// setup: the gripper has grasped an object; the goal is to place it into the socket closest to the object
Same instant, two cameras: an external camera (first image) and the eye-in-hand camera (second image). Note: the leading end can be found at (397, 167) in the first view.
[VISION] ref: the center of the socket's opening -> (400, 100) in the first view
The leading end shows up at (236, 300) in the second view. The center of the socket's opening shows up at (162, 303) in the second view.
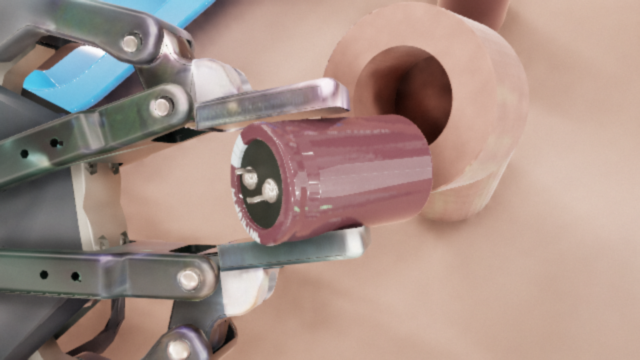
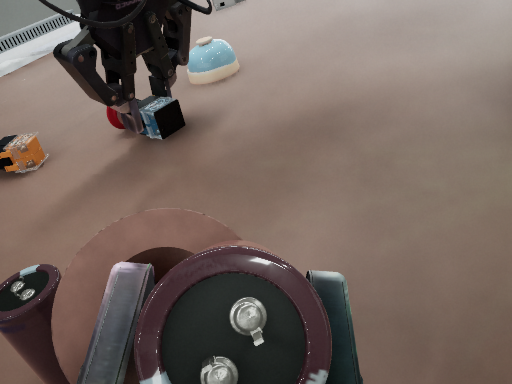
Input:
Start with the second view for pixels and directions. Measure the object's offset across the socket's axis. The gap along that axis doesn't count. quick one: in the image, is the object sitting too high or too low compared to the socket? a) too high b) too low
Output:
b
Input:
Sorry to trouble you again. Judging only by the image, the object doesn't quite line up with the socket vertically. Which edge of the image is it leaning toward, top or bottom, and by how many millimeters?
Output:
Bottom, 1.0 mm
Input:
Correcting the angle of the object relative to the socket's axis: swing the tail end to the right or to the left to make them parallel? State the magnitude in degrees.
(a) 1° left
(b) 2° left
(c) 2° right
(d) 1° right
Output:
c
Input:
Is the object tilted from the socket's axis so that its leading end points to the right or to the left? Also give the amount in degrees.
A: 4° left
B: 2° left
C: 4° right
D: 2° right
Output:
D
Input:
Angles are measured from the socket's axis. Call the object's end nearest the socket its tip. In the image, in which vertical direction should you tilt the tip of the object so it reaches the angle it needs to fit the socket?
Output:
Down
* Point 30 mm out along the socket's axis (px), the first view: (350, 97)
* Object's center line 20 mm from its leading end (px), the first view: (340, 174)
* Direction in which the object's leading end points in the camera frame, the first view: [0.82, -0.10, 0.57]
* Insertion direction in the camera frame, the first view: [0.53, -0.08, 0.84]
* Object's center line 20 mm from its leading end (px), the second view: (235, 315)
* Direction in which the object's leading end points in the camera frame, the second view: [-0.03, 0.08, 1.00]
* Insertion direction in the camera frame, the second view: [-0.07, 0.46, 0.88]
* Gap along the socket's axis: 8.5 mm
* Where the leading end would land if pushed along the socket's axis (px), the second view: (235, 308)
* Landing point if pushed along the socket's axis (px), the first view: (409, 166)
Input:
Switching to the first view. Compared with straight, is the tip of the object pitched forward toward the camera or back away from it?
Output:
The tip is pitched forward toward the camera.
